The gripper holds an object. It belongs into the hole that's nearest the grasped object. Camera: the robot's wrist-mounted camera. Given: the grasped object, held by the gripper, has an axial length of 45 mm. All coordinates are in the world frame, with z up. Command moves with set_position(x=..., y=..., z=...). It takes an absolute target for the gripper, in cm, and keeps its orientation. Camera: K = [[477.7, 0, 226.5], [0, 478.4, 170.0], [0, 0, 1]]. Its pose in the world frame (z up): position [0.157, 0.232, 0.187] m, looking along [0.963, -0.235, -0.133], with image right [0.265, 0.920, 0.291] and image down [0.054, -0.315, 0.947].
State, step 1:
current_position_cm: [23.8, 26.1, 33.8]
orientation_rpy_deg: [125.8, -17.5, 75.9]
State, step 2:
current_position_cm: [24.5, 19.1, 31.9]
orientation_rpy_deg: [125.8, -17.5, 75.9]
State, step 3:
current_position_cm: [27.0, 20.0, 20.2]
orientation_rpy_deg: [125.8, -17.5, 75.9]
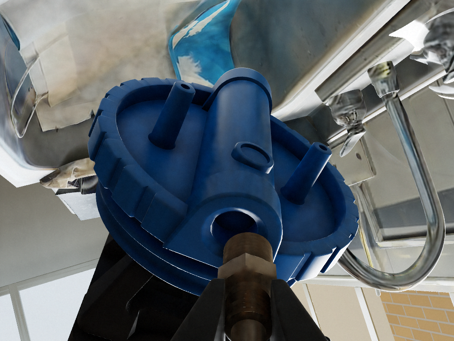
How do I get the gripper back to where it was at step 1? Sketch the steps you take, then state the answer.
Now at [27.0, 20.0, 20.2]
Move by [-3.2, 6.1, 13.6]
x: 27.0 - 3.2 = 23.8
y: 20.0 + 6.1 = 26.1
z: 20.2 + 13.6 = 33.8
Answer: set_position(x=23.8, y=26.1, z=33.8)
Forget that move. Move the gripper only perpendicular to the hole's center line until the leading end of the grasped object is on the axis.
set_position(x=26.9, y=19.6, z=20.1)
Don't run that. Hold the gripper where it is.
set_position(x=27.0, y=20.0, z=20.2)
